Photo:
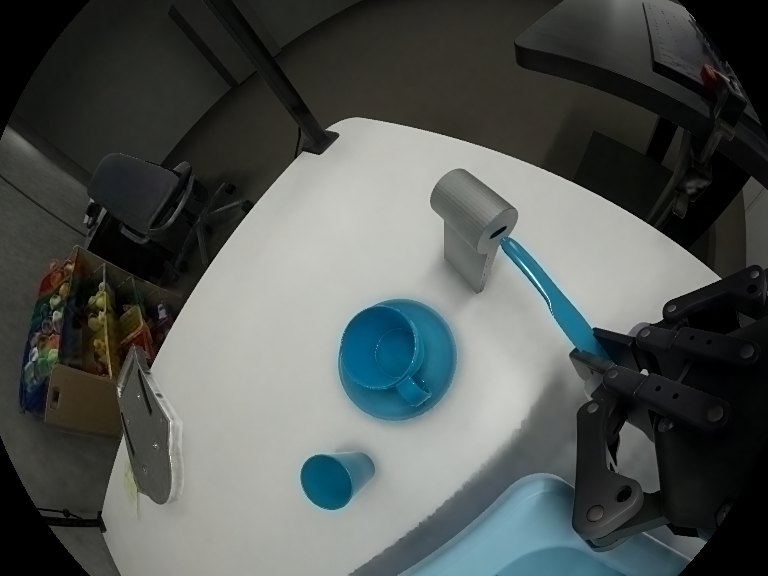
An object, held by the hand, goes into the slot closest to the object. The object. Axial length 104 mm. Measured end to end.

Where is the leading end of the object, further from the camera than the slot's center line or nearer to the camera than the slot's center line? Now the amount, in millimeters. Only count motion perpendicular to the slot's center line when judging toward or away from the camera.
Further, 1.6 mm
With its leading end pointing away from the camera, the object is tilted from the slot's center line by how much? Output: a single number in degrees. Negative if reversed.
-4.7
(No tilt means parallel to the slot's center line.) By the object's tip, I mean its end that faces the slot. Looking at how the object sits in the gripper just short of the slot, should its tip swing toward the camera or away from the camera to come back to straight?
Its tip should swing 4.7° away from the camera.
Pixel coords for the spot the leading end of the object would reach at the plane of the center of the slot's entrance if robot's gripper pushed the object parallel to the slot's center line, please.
[498, 234]
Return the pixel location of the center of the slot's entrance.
[498, 232]
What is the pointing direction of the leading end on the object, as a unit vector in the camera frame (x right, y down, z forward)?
[-0.53, -0.75, 0.40]
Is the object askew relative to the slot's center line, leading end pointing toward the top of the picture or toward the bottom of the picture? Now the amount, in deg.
Up, 3.2°
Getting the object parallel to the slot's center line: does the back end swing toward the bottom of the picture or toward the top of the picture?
Up
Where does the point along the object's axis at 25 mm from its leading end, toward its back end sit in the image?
[530, 268]
